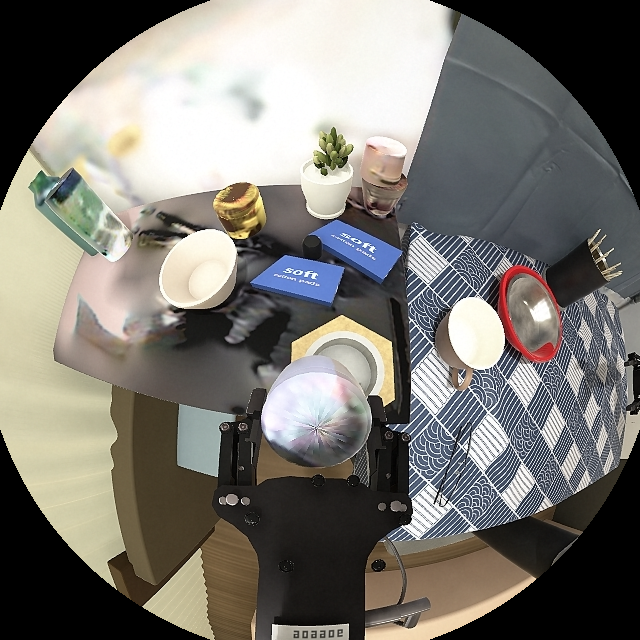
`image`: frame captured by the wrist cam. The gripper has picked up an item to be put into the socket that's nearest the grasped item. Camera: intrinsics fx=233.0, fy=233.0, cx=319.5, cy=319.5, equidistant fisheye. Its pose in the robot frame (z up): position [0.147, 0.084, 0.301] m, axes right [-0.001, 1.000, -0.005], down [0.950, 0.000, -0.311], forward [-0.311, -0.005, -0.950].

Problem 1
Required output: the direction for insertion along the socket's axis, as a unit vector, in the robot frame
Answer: [0.00, 0.00, -1.00]
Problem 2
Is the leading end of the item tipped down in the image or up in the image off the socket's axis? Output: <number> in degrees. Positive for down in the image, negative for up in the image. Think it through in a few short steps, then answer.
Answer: Leading end at (315, 395)
30 mm back along its center line: (316, 412)
If it were straight, that would be at (314, 395)
The difference has a component of 16.9 px down in the image
At about 1.64 px/mm, that's 16.9 / 1.64 = 10.3 mm
Its rear end leans asin(10.3 / 30) = 20° that way, so its leading end points up in the image
Final answer: -20
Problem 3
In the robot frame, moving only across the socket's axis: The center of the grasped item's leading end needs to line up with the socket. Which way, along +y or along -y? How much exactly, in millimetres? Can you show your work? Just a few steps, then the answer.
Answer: Move right ≈ 23.7 mm, along [0.00, 1.00, 0.00]
Move down in the image ≈ -20.9 mm, along [1.00, 0.00, 0.00]
y: 23.7 × 1.0 + -20.9 × 0.0 = 23.7 mm
Final answer: +y, 23.7 mm
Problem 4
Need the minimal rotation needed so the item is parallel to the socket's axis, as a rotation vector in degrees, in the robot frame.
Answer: [2, -20, 0]
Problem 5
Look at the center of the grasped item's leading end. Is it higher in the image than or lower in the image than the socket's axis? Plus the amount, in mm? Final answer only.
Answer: lower, 20.9 mm
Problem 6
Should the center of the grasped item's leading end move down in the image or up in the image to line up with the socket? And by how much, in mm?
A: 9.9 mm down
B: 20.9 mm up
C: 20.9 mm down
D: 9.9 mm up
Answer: B
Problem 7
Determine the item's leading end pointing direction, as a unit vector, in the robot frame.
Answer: [-0.34, -0.03, -0.94]
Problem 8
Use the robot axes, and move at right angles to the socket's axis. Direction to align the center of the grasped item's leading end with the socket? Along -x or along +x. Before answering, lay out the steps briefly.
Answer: Move right ≈ 23.7 mm, along [0.00, 1.00, 0.00]
Move down in the image ≈ -20.9 mm, along [1.00, 0.00, 0.00]
x: 23.7 × 0.0 + -20.9 × 1.0 = -20.9 mm
Final answer: -x
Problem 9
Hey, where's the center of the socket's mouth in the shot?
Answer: (343, 371)
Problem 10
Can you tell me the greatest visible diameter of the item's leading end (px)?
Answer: 82 px
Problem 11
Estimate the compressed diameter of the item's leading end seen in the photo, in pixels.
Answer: 76 px
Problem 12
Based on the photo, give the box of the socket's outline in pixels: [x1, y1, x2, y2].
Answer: [308, 338, 377, 406]
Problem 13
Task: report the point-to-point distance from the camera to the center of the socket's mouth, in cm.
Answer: 21.0 cm
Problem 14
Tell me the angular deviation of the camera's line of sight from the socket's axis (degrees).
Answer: 8°
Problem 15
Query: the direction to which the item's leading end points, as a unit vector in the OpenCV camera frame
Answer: [-0.02, -0.03, 1.00]
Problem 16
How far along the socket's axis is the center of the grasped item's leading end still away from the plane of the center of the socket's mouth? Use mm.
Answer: Can't tell exactly from nearly end-on: probably 28 to 50 mm. A look from the side would help.
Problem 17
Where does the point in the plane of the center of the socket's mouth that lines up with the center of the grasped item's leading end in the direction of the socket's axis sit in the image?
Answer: (316, 395)
